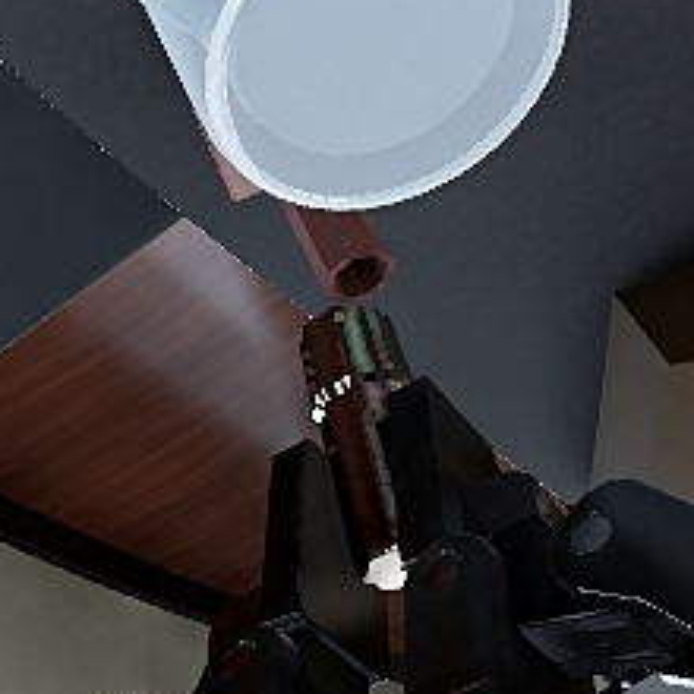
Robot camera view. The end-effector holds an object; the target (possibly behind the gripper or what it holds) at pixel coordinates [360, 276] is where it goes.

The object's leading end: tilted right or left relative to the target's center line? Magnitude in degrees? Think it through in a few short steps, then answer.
Leading end at (345, 334)
30 mm back along its center line: (385, 471)
If it were straight, that would be at (412, 467)
The difference has a component of 26.0 px left
At about 6.39 px/mm, that's 26.0 / 6.39 = 4.1 mm
Its back end leans asin(4.1 / 30) = 8° that way, so its leading end points right
Final answer: 8 degrees right
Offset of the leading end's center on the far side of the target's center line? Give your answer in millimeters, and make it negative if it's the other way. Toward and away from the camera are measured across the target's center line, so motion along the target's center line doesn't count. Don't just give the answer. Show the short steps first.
Leading end at (345, 334), target at (360, 276)
Gap along the axis ≈ 5.4 mm
Pushed straight on, it lands at (334, 313)
Its miss has a component of 20.8 px away from the camera
Scale that way ≈ 3.42 px/mm
Offset = 20.8 / 3.42 = 6.1 mm
Final answer: 6.1
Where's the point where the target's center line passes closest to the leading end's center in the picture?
(372, 298)
